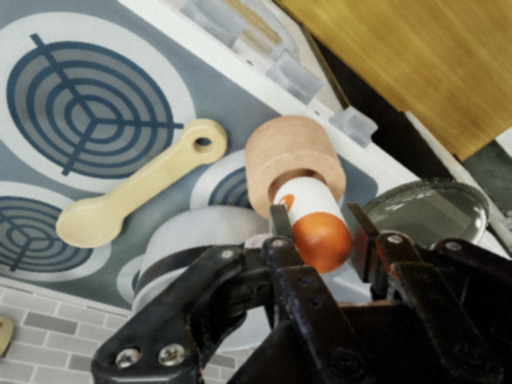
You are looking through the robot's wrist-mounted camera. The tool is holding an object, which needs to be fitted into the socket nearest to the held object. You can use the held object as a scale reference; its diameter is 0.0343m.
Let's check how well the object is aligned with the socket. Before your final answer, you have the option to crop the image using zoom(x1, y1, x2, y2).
zoom(170, 134, 420, 384)
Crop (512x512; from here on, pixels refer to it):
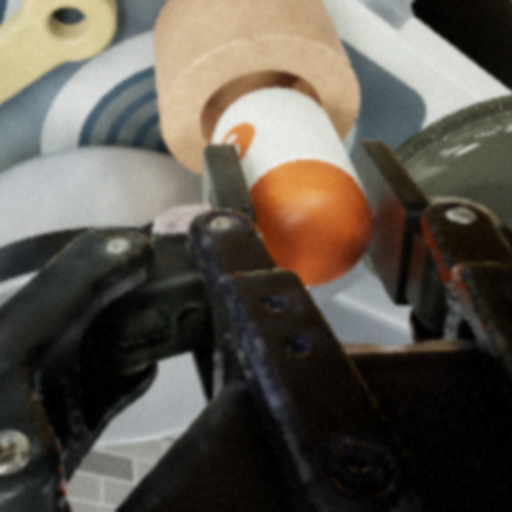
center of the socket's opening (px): x=260, y=118
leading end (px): x=271, y=143
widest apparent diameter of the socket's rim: 123 px
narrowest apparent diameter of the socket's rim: 88 px
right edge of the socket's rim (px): x=321, y=102
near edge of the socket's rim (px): x=249, y=73
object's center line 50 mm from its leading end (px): x=307, y=227
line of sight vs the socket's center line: 44.3°
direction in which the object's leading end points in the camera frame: [-0.03, -0.33, 0.94]
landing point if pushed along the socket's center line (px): x=266, y=124
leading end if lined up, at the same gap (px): x=265, y=136
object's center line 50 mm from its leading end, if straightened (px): x=310, y=295
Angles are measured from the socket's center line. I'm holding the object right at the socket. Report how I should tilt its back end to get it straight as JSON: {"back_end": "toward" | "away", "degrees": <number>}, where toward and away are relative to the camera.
{"back_end": "away", "degrees": 23.6}
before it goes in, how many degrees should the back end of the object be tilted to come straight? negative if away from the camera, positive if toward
-23.6°
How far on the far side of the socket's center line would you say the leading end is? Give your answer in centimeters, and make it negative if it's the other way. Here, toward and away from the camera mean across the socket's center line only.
0.32
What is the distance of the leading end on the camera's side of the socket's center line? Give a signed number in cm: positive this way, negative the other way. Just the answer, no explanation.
-0.32
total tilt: 23.9°
